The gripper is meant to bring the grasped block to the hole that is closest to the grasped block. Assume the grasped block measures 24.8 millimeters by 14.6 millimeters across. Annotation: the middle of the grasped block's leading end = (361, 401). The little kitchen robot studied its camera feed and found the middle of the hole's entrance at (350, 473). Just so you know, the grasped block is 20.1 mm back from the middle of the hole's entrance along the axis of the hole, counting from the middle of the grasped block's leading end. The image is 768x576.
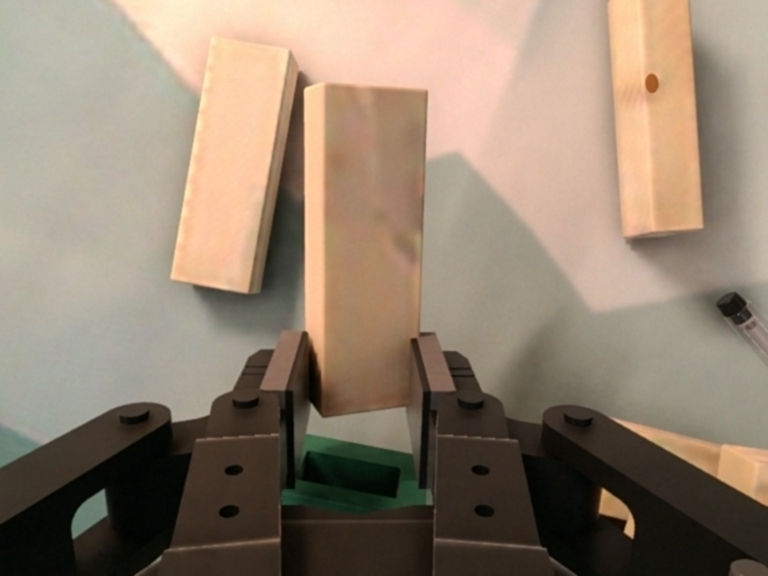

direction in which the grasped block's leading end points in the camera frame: [-0.02, 0.98, 0.21]
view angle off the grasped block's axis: 68°
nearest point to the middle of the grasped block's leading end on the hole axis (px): (362, 401)
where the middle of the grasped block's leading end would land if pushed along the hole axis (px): (348, 473)

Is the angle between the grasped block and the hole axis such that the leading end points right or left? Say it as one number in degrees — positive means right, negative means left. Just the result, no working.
8

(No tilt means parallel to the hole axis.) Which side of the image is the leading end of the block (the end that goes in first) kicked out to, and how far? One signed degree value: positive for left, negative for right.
-8°

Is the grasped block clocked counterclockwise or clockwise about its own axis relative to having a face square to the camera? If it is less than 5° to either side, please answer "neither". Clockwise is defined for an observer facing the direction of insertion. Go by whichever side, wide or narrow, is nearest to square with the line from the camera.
counterclockwise

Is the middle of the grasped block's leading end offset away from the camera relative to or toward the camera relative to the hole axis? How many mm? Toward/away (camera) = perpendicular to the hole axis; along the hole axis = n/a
toward, 0.2 mm

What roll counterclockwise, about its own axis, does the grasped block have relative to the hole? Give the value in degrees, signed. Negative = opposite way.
27

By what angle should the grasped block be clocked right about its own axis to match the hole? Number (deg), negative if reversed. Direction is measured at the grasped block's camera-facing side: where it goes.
-27

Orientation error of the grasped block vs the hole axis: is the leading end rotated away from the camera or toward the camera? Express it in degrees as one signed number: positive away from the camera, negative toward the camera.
0

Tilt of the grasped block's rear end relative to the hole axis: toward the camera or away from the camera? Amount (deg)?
0°

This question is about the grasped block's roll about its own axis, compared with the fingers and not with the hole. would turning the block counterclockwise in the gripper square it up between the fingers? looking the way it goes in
no

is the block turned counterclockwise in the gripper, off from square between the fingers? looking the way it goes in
yes
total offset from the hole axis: 0.5 mm
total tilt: 8°
